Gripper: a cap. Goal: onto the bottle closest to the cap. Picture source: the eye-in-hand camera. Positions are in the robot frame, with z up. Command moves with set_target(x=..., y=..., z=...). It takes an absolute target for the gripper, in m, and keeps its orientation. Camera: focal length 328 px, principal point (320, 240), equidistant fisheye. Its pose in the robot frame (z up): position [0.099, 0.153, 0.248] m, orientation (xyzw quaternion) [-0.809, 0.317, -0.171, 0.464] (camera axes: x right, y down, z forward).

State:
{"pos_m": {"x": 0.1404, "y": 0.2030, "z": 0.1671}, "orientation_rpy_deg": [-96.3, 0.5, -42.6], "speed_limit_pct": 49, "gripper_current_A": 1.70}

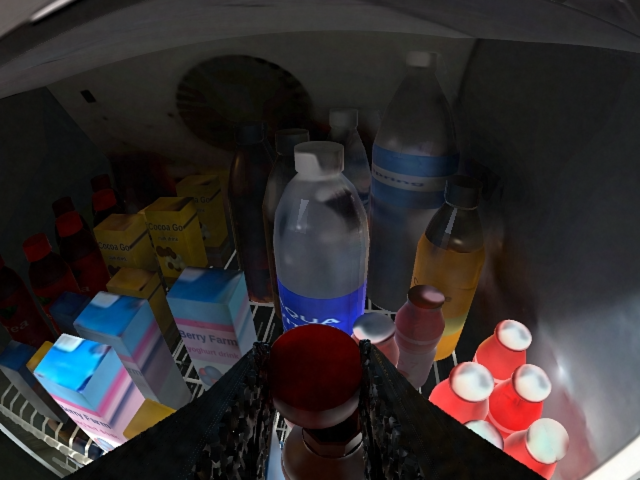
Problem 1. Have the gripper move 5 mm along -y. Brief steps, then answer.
Now at {"x": 0.1404, "y": 0.2030, "z": 0.1671}
Move by {"x": 0.0000, "y": -0.0050, "z": 0.0000}
x: 0.1404 + 0.0000 = 0.1404
y: 0.2030 - 0.0050 = 0.1980
z: 0.1671 + 0.0000 = 0.1671
Answer: set_target(x=0.1404, y=0.1980, z=0.1671)
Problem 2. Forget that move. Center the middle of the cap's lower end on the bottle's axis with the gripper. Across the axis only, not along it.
set_target(x=0.1458, y=0.2001, z=0.1671)
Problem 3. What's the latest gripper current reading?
1.70 A
